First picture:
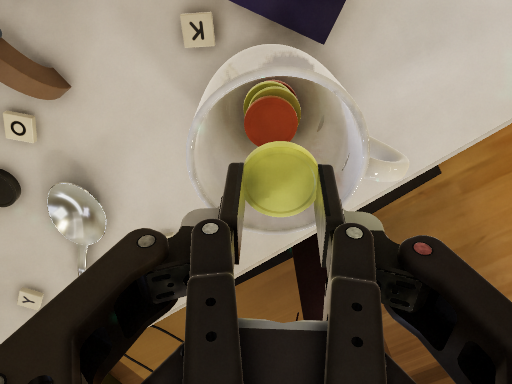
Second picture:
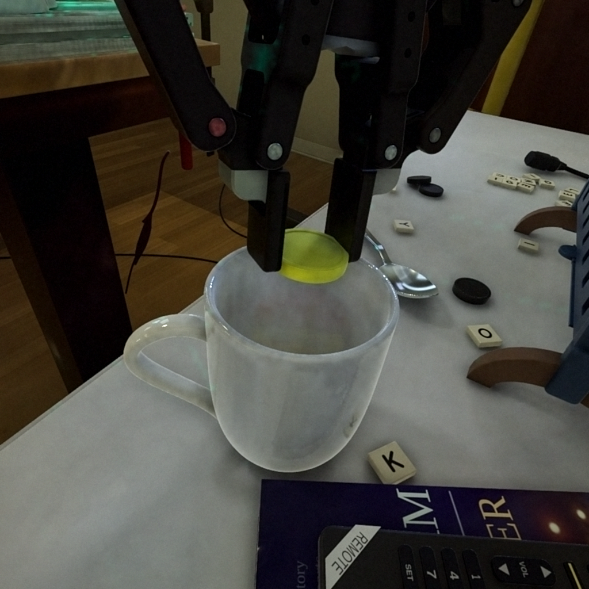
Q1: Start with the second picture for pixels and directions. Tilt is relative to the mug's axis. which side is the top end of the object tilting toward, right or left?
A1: right
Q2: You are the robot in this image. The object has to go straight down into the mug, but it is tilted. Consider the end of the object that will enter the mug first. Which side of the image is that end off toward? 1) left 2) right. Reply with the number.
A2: 1
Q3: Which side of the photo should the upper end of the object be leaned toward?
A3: The left.
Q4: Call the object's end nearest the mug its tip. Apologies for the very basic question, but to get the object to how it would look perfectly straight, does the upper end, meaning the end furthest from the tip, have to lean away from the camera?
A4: No
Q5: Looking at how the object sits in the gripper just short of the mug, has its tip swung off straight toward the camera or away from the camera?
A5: Its tip has swung 2° toward the camera.
